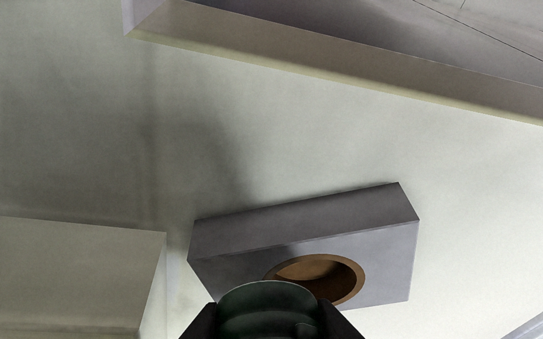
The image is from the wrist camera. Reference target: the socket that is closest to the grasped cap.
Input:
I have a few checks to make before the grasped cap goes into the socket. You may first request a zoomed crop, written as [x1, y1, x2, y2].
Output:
[160, 39, 460, 339]
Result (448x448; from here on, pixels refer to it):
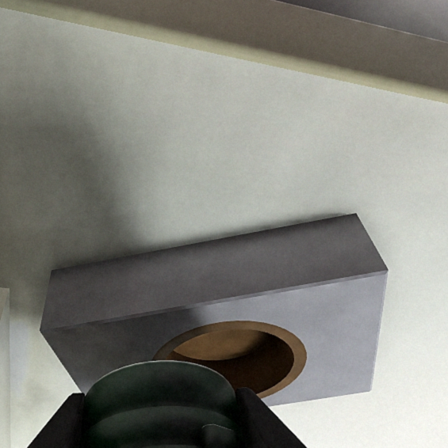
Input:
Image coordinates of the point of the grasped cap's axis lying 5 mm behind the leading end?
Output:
[160, 423]
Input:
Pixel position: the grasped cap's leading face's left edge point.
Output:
[85, 408]
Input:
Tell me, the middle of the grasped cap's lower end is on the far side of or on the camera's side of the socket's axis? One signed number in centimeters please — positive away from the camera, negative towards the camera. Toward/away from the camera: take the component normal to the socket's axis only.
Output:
-1.38
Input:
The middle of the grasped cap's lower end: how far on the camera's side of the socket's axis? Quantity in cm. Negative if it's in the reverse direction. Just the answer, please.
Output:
1.38
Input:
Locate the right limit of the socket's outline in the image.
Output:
[294, 361]
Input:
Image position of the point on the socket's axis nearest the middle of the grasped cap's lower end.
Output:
[236, 421]
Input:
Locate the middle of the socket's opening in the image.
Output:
[227, 368]
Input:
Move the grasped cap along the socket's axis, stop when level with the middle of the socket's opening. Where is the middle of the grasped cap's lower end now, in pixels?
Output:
[157, 345]
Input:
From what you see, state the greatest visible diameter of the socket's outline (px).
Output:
133
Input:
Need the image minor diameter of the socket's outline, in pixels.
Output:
70
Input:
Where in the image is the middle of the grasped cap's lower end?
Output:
[159, 401]
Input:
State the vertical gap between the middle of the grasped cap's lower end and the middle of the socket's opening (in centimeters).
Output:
1.43
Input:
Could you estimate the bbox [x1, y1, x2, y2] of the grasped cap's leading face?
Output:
[83, 359, 234, 435]
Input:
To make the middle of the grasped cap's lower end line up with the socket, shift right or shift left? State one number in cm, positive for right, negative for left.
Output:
1.77
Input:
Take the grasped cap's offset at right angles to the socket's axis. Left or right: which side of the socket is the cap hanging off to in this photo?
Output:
left
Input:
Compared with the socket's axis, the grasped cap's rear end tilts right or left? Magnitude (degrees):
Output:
0 degrees
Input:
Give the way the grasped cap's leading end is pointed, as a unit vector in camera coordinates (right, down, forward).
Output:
[-0.05, -0.62, 0.78]
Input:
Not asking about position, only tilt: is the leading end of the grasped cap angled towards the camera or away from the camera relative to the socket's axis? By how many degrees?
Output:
0 degrees
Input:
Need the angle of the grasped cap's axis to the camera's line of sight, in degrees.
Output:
63
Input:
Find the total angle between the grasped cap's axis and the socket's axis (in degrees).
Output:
1
